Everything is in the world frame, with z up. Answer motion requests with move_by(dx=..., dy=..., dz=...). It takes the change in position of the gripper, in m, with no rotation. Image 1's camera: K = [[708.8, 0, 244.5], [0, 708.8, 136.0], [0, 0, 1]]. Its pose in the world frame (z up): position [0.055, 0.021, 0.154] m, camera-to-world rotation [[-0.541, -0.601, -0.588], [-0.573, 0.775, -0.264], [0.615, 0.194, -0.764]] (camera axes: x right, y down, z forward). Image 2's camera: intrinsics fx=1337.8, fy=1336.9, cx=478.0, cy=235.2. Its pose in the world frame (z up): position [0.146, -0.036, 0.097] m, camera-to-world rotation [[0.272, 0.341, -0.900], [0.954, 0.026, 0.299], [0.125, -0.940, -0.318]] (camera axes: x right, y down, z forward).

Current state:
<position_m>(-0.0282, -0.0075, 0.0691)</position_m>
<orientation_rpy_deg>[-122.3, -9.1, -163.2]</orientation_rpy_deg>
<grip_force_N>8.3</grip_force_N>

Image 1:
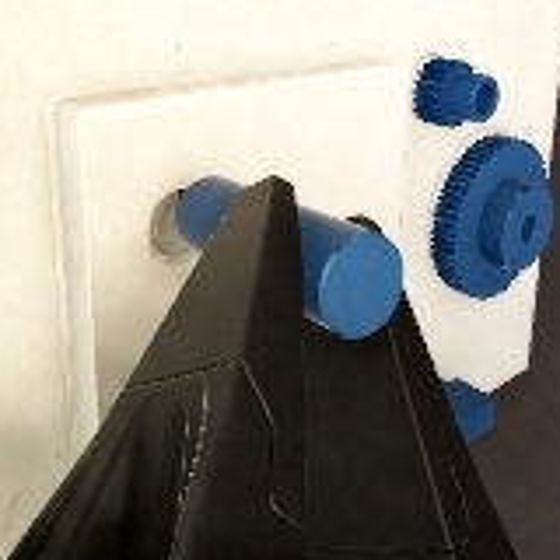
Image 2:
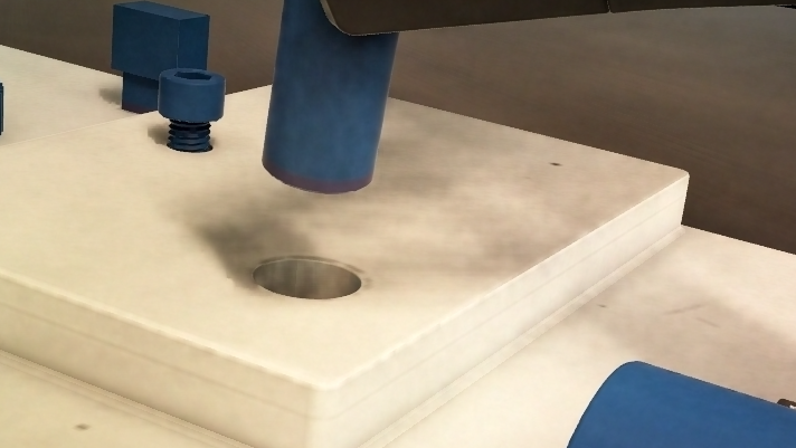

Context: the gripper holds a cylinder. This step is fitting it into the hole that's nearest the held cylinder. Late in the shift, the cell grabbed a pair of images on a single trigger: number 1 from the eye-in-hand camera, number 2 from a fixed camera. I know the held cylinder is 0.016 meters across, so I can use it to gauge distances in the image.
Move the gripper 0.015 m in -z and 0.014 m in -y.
move_by(dx=0.0000, dy=-0.0140, dz=-0.0150)

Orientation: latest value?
[-122.3, -9.1, -163.2]
